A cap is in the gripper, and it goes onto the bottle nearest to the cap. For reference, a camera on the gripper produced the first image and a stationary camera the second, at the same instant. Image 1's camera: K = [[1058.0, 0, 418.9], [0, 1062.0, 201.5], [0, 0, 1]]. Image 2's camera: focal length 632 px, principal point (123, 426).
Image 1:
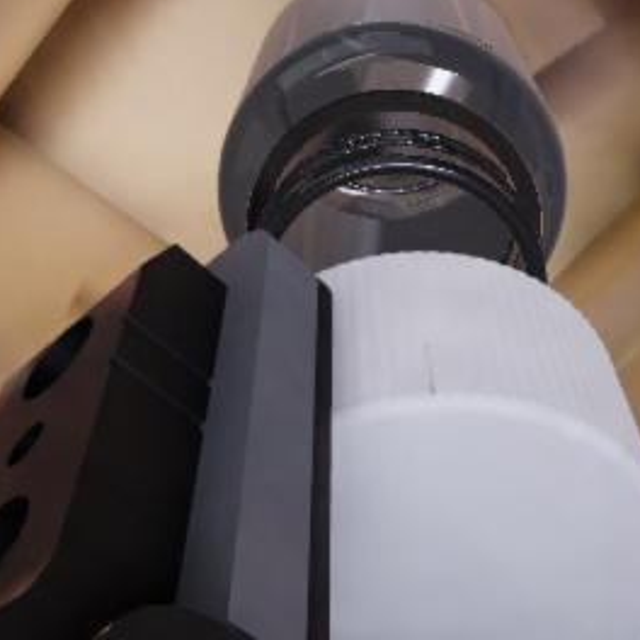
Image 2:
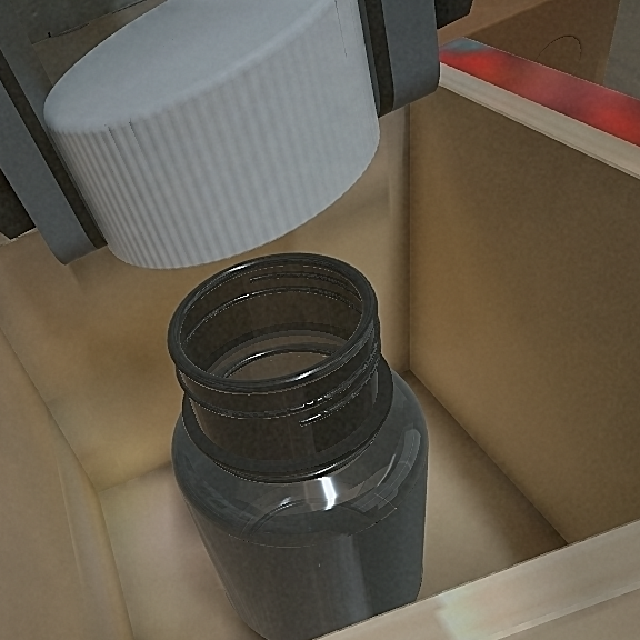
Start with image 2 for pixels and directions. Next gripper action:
Swing the cap's tail end 7° right, pivoting on its leading end. Shift the cap 0.9 mm right. Then slide it straight on.
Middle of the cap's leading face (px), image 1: (411, 430)
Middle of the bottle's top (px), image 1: (397, 301)
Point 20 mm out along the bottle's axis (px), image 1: (402, 406)
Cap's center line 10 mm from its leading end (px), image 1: (421, 514)
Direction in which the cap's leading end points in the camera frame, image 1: [-0.09, -0.47, 0.88]
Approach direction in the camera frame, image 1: [-0.04, -0.38, 0.92]
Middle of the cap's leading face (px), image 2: (231, 179)
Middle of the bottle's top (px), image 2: (265, 312)
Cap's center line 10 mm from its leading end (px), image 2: (205, 106)
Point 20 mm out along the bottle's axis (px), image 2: (242, 197)
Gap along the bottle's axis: 22.9 mm
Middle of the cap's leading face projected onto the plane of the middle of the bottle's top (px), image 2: (260, 315)
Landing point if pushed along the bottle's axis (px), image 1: (404, 306)
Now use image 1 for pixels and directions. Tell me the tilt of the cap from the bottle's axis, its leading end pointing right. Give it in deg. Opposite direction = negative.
-3
